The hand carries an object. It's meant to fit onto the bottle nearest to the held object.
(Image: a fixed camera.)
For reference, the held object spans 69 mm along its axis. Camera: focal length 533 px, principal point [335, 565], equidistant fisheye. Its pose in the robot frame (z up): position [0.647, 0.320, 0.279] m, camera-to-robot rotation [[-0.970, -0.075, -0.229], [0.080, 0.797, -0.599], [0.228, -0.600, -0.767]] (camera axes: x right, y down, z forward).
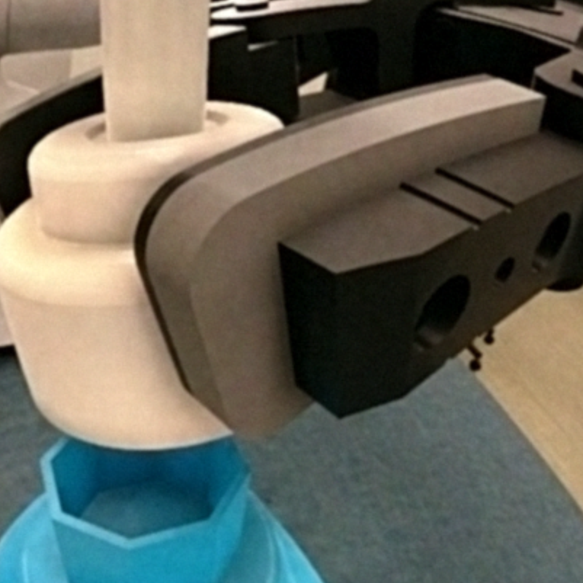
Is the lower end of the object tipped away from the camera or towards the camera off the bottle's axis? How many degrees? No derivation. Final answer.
6.8° away
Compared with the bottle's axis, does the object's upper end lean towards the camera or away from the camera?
towards
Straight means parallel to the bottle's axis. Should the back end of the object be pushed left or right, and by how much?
Right, 7.7°
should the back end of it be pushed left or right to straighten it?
right
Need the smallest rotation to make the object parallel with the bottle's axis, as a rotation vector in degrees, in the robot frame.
[8, -7, 0]
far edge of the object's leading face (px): [171, 271]
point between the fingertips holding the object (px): [121, 222]
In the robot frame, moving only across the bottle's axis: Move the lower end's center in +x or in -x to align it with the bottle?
+x
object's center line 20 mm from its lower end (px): [159, 187]
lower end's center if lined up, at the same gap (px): [142, 352]
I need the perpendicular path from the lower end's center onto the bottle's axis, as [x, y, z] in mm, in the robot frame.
[3.0, 3.1, 0.0]
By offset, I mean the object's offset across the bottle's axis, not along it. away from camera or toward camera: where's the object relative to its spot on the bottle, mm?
away from camera, 2.5 mm
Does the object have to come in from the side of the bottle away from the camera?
Yes
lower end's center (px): [171, 341]
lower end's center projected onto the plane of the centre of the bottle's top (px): [167, 450]
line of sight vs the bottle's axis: 47.7°
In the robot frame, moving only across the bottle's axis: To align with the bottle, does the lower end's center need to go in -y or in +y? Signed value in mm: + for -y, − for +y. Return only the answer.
-3.1
